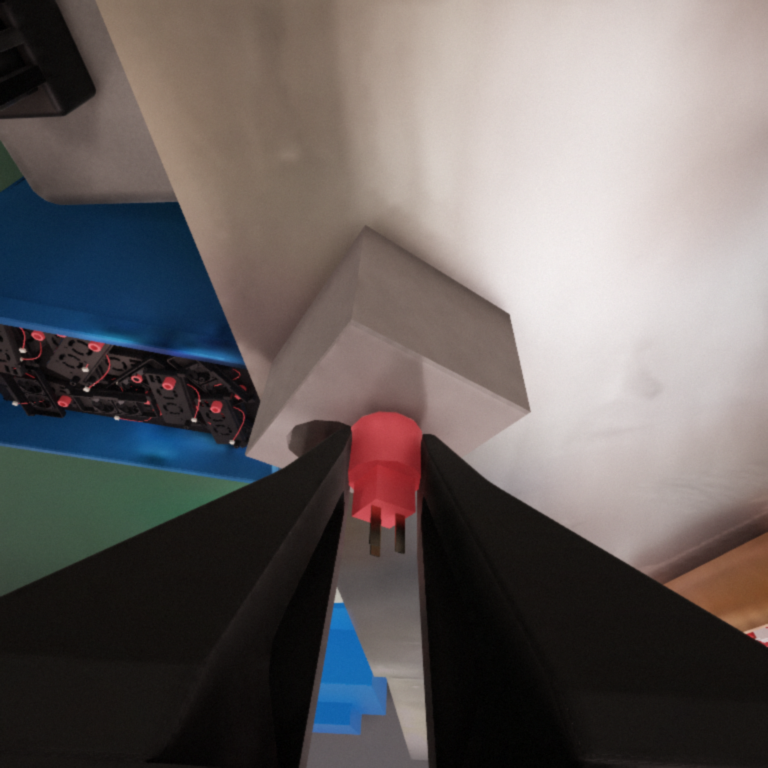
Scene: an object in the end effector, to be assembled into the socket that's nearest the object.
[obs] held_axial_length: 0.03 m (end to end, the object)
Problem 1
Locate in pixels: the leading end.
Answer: (386,431)

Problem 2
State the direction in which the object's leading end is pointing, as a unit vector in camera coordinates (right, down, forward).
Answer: [0.03, -0.74, 0.67]

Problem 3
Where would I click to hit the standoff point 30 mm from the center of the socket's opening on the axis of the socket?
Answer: (310,563)

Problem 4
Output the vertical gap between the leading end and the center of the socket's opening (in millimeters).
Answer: 0 mm

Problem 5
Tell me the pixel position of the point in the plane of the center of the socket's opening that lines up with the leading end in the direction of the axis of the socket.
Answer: (386,430)

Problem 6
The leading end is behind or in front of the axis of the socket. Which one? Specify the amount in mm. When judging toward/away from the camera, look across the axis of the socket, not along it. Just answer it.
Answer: In front, 9 mm

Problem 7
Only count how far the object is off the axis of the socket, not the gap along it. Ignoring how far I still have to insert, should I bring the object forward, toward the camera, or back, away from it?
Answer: I should bring it back.

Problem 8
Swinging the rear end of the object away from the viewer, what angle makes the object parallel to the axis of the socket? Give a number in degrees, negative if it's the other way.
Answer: 1
